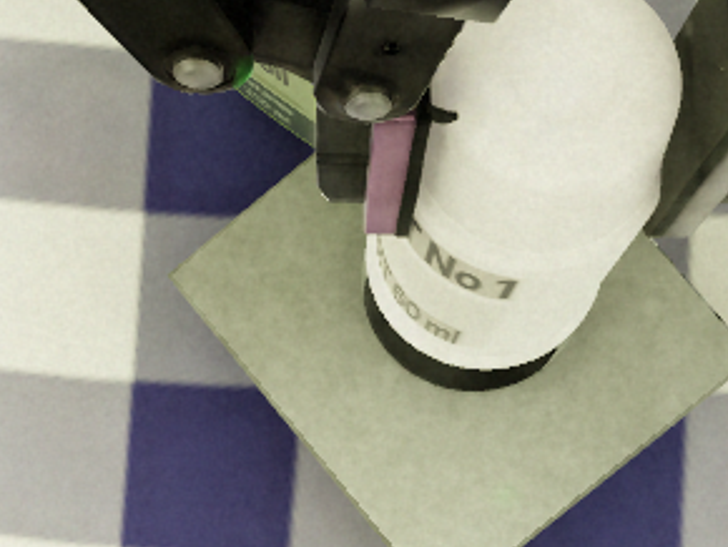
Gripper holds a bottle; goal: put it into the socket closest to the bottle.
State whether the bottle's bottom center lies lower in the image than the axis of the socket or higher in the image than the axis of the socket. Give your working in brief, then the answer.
Bottom at x=482, y=255, socket at x=473, y=280
Gap along the axis ≈ 13.4 mm
Pushed straight in, it lands at x=476, y=270
Its miss has a component of 9.5 px up in the image
Scale that way ≈ 4.91 px/mm
Offset = 9.5 / 4.91 = 1.9 mm
Answer: Higher
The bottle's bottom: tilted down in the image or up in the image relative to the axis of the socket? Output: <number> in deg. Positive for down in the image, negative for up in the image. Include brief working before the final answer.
Bottom at x=482, y=255
50 mm back along its center line: x=534, y=139
If it were straight, that would be at x=514, y=177
The difference has a component of 38.2 px up in the image
At about 6.89 px/mm, that's 38.2 / 6.89 = 5.5 mm
Its rear end leans asin(5.5 / 50) = 6° that way, so its bottom points down in the image
Answer: 6
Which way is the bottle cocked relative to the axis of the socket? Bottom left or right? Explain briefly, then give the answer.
Bottom at x=482, y=255
50 mm back along its center line: x=534, y=139
If it were straight, that would be at x=514, y=177
The difference has a component of 19.9 px right
At about 7.08 px/mm, that's 19.9 / 7.08 = 2.8 mm
Its rear end leans asin(2.8 / 50) = 3° that way, so its bottom points left
Answer: Left
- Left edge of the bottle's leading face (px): x=365, y=255
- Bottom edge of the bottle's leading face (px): x=485, y=369
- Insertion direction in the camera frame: [0.08, 0.04, 1.00]
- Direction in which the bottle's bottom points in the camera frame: [0.03, 0.15, 0.99]
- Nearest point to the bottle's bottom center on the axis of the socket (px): x=479, y=266
